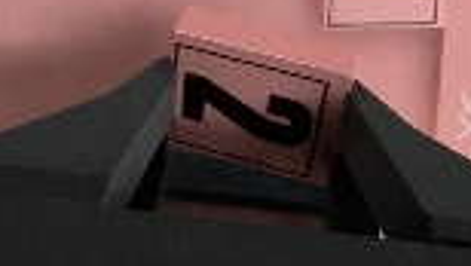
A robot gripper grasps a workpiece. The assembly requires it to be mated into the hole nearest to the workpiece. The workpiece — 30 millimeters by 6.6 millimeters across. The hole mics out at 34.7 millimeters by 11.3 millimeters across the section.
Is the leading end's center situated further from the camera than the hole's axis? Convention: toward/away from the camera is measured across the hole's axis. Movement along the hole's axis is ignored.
yes
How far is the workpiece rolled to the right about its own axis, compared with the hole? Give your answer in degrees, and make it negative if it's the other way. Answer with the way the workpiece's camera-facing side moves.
-11.4
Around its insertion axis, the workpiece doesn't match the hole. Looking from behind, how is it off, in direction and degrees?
Clockwise by 11.4°
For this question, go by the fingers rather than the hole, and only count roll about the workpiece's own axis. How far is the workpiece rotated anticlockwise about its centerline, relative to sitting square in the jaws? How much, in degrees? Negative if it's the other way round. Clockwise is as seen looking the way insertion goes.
-11.1
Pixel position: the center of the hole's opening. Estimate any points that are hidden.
[242, 182]
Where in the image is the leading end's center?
[249, 151]
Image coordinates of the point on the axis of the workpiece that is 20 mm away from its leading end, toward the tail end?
[260, 79]
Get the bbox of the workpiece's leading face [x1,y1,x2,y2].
[165, 117, 333, 187]
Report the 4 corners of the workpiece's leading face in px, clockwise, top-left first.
[176, 117], [333, 160], [325, 187], [165, 143]
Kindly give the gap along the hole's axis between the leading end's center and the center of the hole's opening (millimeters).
7
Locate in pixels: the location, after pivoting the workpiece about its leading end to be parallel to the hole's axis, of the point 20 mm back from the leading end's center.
[261, 80]
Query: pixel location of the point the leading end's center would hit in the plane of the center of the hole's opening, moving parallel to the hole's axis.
[245, 173]
